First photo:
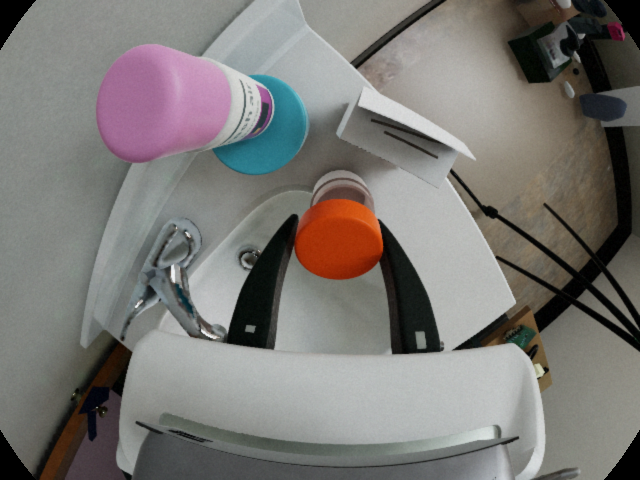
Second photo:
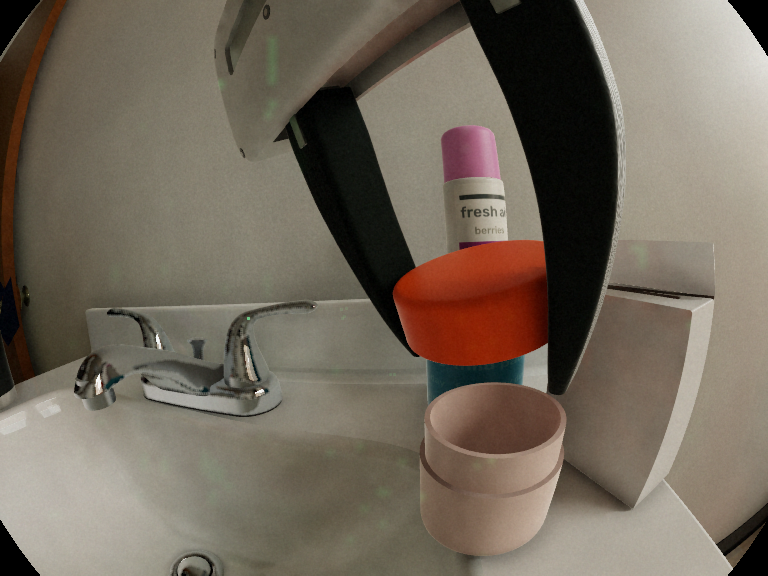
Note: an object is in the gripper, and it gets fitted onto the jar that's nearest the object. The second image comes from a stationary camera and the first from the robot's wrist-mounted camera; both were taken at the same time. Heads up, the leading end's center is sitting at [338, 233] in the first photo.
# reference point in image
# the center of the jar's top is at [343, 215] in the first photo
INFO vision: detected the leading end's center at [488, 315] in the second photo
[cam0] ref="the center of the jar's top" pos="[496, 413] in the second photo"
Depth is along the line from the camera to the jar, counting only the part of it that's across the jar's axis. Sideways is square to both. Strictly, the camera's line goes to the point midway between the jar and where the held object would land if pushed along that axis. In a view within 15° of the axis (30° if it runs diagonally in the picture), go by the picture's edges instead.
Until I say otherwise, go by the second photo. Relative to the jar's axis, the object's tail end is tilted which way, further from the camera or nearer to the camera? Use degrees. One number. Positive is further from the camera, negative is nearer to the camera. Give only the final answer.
-13

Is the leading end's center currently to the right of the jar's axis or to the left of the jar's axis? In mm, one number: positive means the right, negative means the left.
-4.0

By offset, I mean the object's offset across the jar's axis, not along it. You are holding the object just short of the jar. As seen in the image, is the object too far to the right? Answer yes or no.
No

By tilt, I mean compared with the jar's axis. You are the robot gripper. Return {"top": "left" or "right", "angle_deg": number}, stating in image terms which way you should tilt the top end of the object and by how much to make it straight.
{"top": "right", "angle_deg": 10}

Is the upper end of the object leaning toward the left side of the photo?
Yes

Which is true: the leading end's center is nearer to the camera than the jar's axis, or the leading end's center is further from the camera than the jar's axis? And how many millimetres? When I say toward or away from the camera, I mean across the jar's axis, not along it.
2.4 mm further

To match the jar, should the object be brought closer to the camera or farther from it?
Closer
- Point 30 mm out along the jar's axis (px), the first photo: [345, 230]
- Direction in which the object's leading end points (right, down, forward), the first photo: [0.06, -0.66, 0.74]
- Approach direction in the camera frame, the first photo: [0.03, -0.44, 0.90]
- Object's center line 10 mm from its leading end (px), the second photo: [482, 287]
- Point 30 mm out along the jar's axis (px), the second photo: [500, 331]
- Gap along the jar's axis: 34.6 mm
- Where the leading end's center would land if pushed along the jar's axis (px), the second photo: [485, 409]
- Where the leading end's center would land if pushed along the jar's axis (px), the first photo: [337, 215]

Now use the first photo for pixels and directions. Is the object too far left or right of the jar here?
left

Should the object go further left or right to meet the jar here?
right

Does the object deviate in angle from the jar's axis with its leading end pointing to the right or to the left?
Right

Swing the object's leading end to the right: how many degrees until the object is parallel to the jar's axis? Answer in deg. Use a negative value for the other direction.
-4
